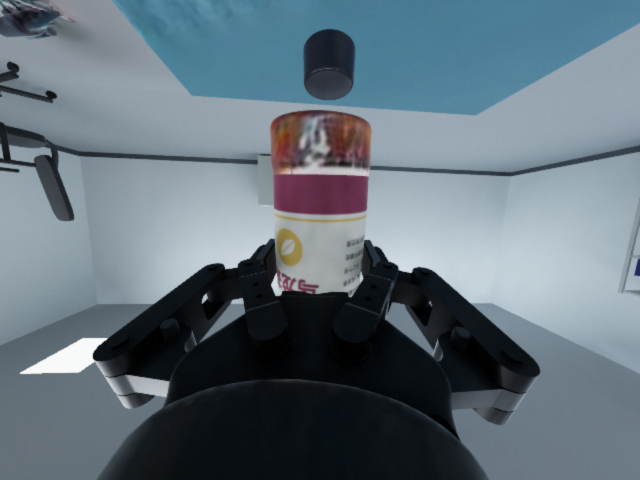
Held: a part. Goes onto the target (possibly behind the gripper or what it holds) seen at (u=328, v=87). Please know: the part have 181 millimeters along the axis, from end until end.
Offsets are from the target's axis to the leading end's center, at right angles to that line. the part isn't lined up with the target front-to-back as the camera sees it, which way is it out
back, away from the camera
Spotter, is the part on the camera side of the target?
No
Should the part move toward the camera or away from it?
toward
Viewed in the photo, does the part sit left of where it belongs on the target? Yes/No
Yes
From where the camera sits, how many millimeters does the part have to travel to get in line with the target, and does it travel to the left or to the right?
4.0 mm, to the right
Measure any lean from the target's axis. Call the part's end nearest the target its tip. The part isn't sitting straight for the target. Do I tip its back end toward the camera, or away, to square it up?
Toward
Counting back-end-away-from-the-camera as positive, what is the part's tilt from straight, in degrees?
9.6 degrees
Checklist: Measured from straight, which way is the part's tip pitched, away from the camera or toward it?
The tip is pitched 9.6° toward the camera.
